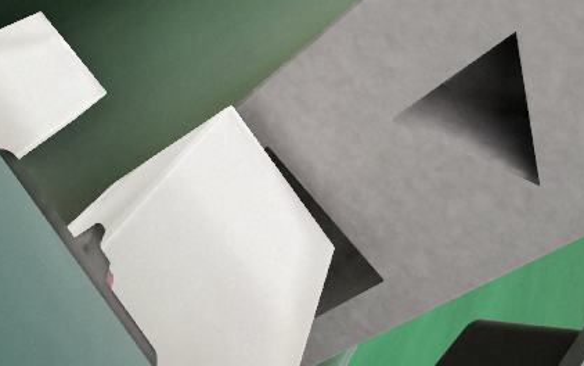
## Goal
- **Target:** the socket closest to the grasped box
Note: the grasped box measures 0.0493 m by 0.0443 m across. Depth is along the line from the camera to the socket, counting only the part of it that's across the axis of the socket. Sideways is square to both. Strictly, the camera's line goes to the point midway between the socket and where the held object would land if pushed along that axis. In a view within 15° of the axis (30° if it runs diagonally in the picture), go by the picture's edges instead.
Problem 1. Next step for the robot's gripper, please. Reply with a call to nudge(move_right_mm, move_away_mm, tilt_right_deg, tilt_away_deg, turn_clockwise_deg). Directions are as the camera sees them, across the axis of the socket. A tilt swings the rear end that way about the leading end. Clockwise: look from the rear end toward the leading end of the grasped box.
nudge(17.6, 5.6, -6, 14, -7)

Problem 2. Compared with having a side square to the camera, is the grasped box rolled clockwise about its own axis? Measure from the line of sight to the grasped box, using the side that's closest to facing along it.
Yes

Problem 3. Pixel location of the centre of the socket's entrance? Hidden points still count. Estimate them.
(275, 246)

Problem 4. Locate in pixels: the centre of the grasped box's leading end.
(222, 215)

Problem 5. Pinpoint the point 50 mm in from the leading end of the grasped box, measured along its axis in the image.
(155, 317)

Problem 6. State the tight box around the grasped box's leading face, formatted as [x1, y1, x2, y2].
[113, 104, 335, 315]

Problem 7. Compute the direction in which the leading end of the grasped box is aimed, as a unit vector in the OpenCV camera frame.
[0.19, -0.28, 0.94]

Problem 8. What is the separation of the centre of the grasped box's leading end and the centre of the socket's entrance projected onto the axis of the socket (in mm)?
10.1 mm

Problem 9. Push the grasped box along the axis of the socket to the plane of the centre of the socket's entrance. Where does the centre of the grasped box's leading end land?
(239, 196)

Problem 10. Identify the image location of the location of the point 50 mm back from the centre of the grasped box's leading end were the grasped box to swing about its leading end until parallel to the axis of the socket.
(114, 333)
